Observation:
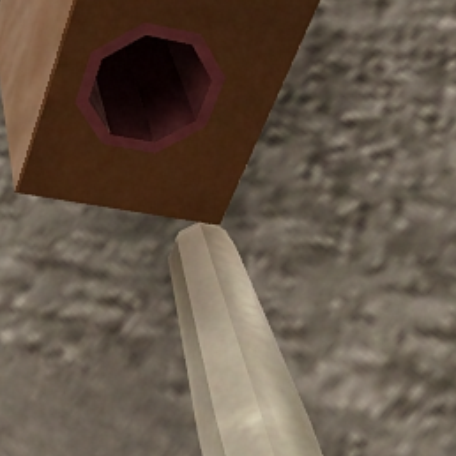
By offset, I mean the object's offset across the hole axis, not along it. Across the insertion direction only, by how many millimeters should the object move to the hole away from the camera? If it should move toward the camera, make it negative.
-2.7 mm
